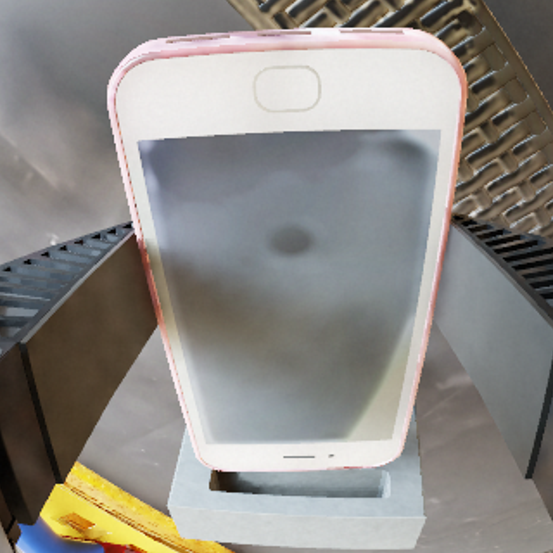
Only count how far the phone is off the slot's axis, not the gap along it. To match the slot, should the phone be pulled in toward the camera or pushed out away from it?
Pushed out
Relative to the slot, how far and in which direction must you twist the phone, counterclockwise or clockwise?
Twist it 4° clockwise.
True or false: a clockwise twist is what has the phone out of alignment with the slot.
False
